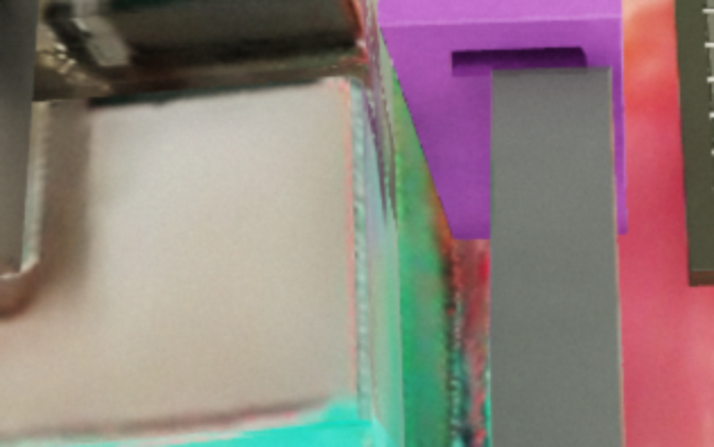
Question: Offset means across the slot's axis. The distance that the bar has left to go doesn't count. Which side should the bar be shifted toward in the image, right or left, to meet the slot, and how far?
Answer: Left, 5 mm
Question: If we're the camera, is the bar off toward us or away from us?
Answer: away from us
